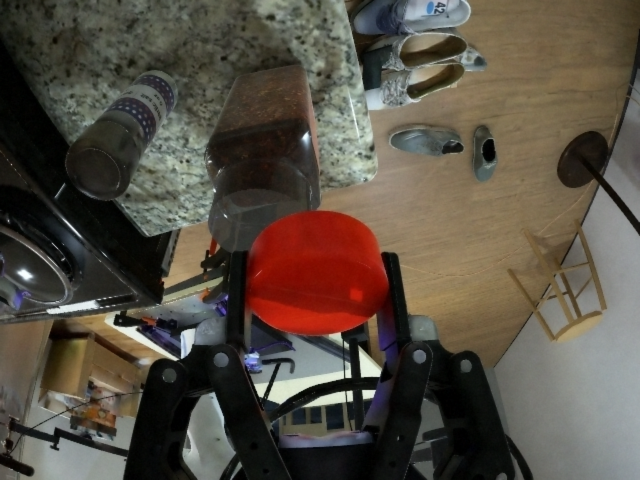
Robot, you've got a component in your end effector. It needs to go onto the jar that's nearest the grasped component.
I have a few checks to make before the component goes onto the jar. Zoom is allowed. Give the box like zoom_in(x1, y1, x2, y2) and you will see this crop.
zoom_in(80, 70, 470, 460)
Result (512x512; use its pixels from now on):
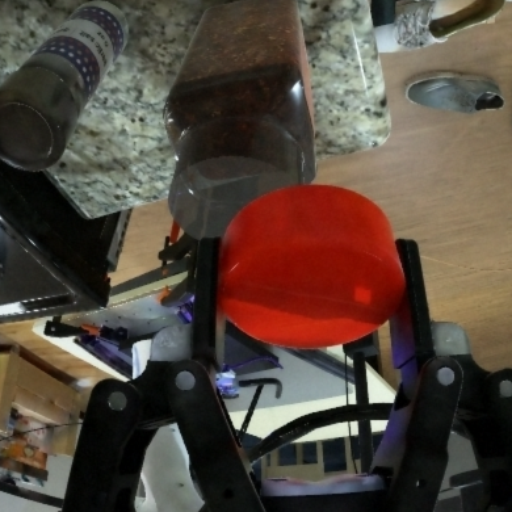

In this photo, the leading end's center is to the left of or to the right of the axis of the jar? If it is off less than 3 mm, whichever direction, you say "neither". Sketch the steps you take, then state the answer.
Leading end at [308, 248], jar at [236, 209]
Gap along the axis ≈ 19.8 mm
Pushed straight on, it lands at [306, 204]
Its miss has a component of 70.0 px right
Scale that way ≈ 2.79 px/mm
Offset = 70.0 / 2.79 = 25.1 mm
So: right

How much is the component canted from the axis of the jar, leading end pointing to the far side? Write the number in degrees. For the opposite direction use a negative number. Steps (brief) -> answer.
If it were straight, the component would be seen about 53° from end-on
It's seen about 47° from end-on
Its back end leans 53 - 47 = 6° to the near side, so its leading end points to the far side
So: 6

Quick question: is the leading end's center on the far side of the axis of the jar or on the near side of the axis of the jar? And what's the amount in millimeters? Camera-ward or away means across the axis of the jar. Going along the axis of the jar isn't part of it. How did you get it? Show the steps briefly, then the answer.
Leading end at [308, 248], jar at [236, 209]
Gap along the axis ≈ 19.8 mm
Pushed straight on, it lands at [306, 204]
Its miss has a component of 6.5 px to the near side
Scale that way ≈ 1.9 px/mm
Offset = 6.5 / 1.9 = 3.4 mm
So: 3.4 mm to the near side

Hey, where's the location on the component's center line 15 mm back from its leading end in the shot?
[311, 284]

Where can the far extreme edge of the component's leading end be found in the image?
[302, 299]

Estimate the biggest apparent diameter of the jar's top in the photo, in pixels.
139

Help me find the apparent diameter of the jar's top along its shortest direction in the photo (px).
95

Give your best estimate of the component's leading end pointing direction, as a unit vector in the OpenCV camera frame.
[-0.06, -0.69, 0.72]

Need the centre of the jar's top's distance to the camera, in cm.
15.5 cm

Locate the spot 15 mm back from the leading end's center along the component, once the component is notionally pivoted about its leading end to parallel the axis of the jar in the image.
[310, 287]

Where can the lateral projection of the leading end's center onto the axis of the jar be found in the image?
[232, 253]
